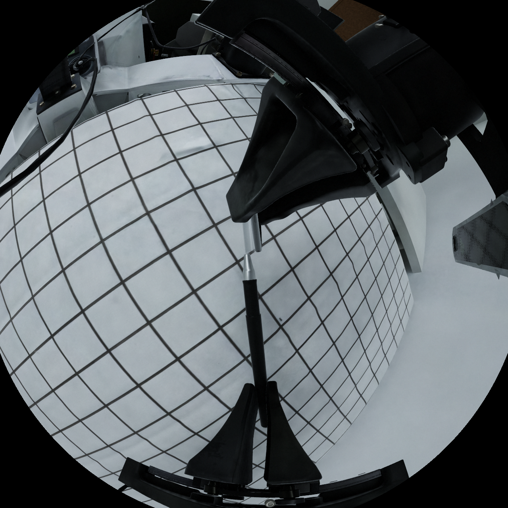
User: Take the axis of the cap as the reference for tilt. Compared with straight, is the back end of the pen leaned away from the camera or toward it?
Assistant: Away from the camera
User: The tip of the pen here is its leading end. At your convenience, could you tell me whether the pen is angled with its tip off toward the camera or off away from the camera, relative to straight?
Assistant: Toward
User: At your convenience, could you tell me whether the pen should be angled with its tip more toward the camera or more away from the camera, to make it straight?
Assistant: Away
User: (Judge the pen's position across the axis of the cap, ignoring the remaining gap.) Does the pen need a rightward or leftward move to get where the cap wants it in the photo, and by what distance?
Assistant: Rightward, 4 mm
